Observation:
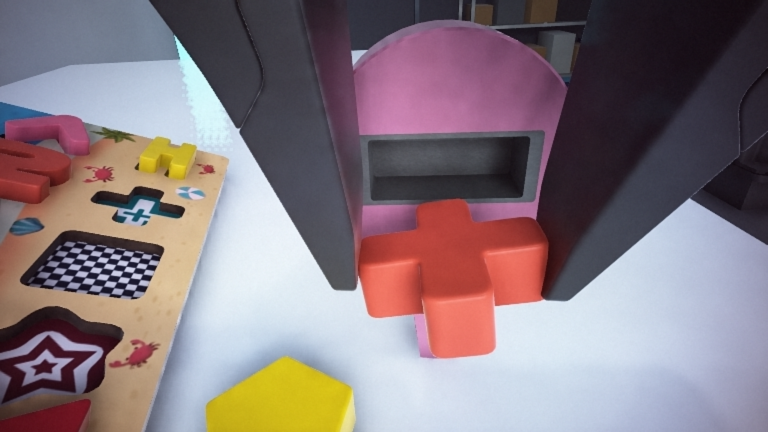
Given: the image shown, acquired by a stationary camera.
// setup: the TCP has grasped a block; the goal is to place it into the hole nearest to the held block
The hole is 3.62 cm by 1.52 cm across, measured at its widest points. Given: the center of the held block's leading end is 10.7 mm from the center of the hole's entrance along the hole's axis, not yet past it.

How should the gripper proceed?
Twist the block 7.3° clockwise, as seen from its back end. Move the block 3 mm to the right and 8 mm nearer to the camera. Then slide it straight in.
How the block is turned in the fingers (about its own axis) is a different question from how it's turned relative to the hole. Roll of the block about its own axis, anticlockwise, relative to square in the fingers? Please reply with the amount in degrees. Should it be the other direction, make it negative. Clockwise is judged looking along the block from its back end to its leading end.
11.5
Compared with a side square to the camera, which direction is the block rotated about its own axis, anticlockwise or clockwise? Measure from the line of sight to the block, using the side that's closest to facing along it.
clockwise
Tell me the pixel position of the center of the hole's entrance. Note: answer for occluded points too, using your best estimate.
(447, 169)
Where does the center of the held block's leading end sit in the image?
(443, 224)
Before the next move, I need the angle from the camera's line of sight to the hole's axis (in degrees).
23.5
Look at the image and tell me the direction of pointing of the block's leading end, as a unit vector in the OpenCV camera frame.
[0.04, -0.47, 0.88]
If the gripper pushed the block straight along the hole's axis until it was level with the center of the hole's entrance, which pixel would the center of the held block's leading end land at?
(438, 201)
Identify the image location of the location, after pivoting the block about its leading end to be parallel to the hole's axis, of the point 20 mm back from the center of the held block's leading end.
(453, 280)
